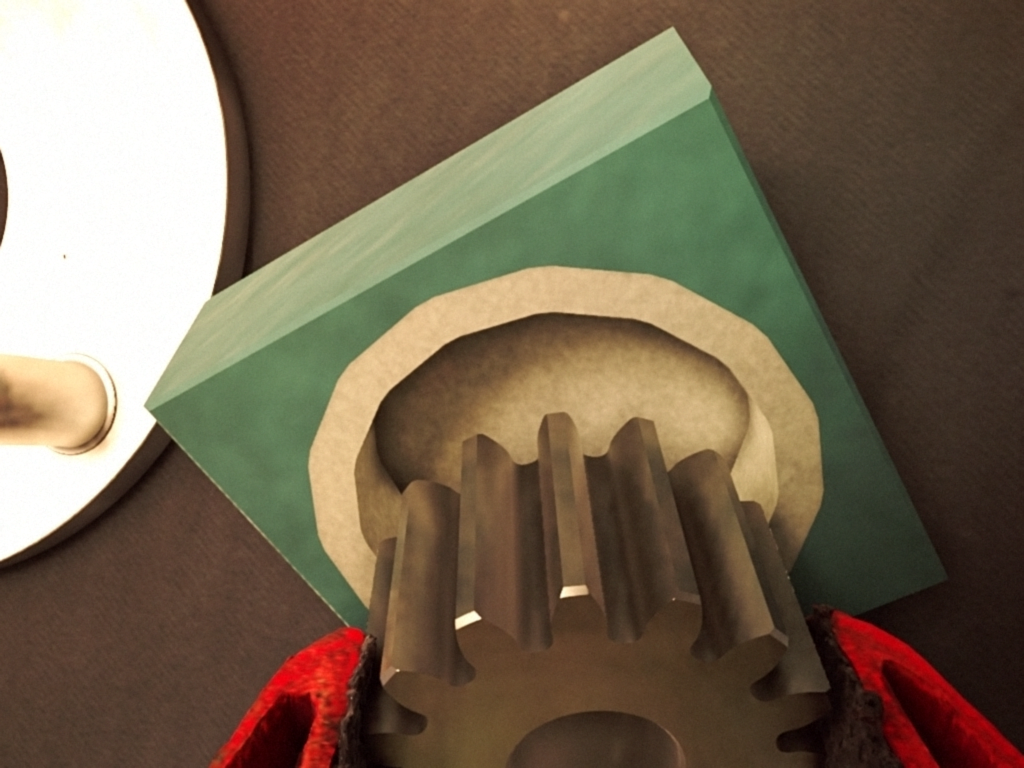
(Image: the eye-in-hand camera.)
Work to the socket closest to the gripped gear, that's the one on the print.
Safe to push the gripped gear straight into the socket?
Not yet. Move the gripped gear 5.9 mm closer to the camera. Then guide it straight in.
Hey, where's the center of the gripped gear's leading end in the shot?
(573,574)
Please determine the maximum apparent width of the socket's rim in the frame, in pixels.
421 px
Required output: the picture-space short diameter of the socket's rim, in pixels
335 px
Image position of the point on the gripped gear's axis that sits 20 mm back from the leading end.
(589,723)
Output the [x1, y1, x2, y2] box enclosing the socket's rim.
[356, 314, 775, 650]
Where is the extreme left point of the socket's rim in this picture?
(356,514)
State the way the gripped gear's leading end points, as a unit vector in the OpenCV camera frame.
[-0.02, -0.52, 0.86]
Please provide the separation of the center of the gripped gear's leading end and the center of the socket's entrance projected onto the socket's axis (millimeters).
5.5 mm
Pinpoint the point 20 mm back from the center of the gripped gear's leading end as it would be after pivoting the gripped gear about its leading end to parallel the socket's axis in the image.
(584,724)
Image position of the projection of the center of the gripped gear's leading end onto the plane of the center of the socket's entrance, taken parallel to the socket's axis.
(571,540)
